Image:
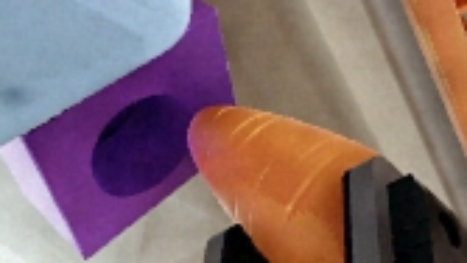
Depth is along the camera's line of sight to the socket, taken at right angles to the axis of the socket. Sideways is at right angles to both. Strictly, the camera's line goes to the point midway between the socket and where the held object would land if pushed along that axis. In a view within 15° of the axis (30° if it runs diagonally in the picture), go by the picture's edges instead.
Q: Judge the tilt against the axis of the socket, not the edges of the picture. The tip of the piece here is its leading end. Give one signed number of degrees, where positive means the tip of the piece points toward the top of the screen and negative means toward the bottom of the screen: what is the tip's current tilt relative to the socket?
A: -2
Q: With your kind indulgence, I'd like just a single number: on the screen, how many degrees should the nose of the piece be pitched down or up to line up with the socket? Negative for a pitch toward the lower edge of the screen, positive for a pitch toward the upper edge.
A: +2°
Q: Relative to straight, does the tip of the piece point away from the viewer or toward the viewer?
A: toward
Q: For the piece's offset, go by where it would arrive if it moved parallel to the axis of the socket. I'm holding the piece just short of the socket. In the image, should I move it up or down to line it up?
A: down
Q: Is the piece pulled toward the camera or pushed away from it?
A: pushed
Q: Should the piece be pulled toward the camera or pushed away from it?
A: pulled
